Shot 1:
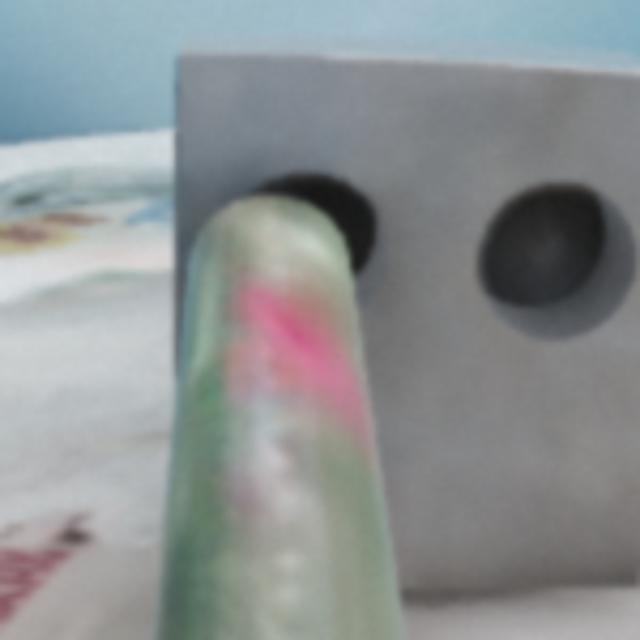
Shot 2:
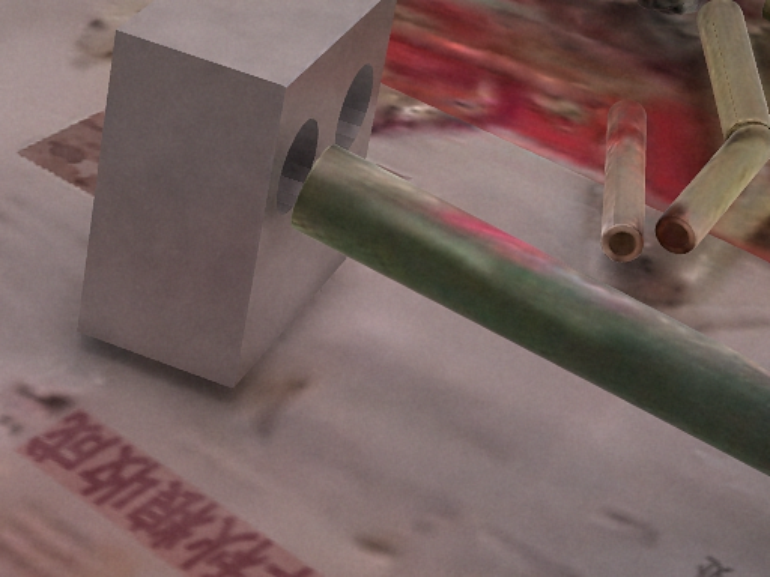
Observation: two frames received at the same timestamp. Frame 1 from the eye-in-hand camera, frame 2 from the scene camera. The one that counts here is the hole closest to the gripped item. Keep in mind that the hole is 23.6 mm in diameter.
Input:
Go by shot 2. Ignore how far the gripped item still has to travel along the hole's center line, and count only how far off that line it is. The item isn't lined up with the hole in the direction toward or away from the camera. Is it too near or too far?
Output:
Too near
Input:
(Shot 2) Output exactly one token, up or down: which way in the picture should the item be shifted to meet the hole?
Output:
up
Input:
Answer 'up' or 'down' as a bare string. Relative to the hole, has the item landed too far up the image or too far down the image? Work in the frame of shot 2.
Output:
down
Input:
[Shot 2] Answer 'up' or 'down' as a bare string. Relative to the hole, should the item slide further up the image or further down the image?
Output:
up
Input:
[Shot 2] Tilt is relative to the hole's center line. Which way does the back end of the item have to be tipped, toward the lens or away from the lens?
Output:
Toward the lens
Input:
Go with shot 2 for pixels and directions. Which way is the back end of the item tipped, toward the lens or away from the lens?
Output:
Away from the lens
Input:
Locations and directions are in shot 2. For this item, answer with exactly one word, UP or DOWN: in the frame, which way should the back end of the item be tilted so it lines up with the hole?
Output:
UP
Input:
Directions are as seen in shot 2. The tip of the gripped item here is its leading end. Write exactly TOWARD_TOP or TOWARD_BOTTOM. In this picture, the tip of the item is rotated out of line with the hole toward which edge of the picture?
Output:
TOWARD_TOP
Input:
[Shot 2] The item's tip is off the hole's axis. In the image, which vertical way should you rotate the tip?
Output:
Down
